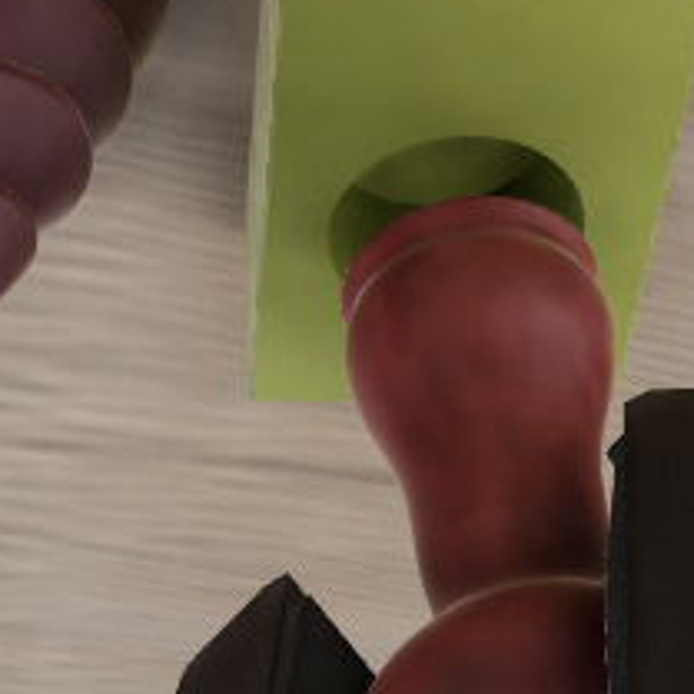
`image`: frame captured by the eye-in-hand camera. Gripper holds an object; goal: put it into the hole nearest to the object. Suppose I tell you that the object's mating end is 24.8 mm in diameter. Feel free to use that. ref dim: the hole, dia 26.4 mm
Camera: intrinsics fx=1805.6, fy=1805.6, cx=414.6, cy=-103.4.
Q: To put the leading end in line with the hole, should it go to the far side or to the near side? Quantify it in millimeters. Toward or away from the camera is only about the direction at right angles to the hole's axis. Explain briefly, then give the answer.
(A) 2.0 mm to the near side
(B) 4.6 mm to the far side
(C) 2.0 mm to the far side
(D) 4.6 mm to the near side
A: Leading end at (468, 286), hole at (456, 233)
Gap along the axis ≈ 11.5 mm
Pushed straight in, it lands at (454, 200)
Its miss has a component of 32.6 px to the near side
Scale that way ≈ 7.07 px/mm
Offset = 32.6 / 7.07 = 4.6 mm
=> B

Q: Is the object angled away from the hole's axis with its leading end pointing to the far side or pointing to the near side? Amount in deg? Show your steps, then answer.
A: Leading end at (468, 286)
30 mm back along its center line: (515, 553)
If it were straight, that would be at (512, 559)
The difference has a component of 5.3 px to the near side
At about 7.42 px/mm, that's 5.3 / 7.42 = 0.7 mm
Its back end leans asin(0.7 / 30) = 1° that way, so its leading end points to the far side
=> Far side, 1°

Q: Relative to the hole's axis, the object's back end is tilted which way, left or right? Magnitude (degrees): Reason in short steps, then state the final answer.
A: Leading end at (468, 286)
30 mm back along its center line: (515, 553)
If it were straight, that would be at (512, 559)
The difference has a component of 4.0 px right
At about 12.27 px/mm, that's 4.0 / 12.27 = 0.3 mm
Its back end leans asin(0.3 / 30) = 1° that way, so its leading end points left
=> Right, 1°

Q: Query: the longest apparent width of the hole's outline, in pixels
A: 260 px

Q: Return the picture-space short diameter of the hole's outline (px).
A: 184 px

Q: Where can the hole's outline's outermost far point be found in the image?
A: (470, 320)

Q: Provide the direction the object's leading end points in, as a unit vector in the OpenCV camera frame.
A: [-0.10, -0.55, 0.83]

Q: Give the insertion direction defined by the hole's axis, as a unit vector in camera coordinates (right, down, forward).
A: [-0.10, -0.57, 0.82]
